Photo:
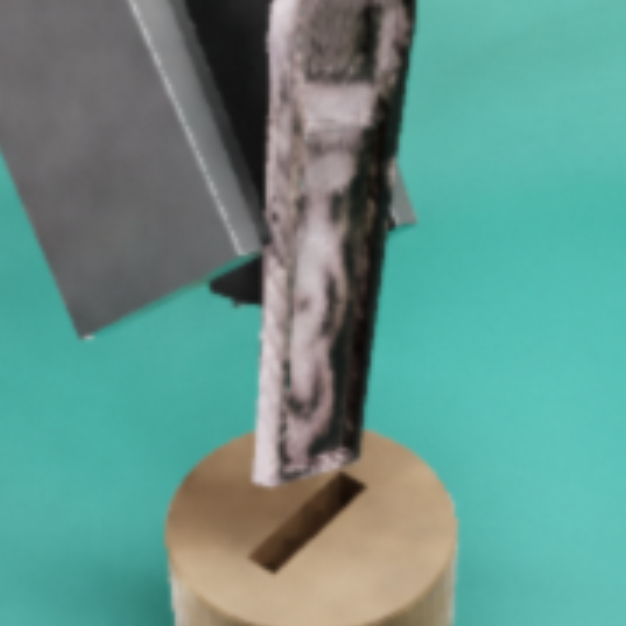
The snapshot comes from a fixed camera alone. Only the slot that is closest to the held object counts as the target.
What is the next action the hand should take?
Tilt the held object's tail end 6° left and 31° toward the camera, pivoting on its lower end. Shift the held object 0.5 mm toward the camera. Then guide it straight in.
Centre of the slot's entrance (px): (307, 521)
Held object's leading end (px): (307, 471)
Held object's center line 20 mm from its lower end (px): (322, 287)
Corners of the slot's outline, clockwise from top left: (246, 558), (339, 471), (368, 486), (274, 574)
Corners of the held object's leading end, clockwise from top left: (251, 481), (338, 456), (361, 462), (274, 488)
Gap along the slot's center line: 7.6 mm
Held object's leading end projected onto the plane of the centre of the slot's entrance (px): (309, 518)
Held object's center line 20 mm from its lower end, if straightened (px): (302, 335)
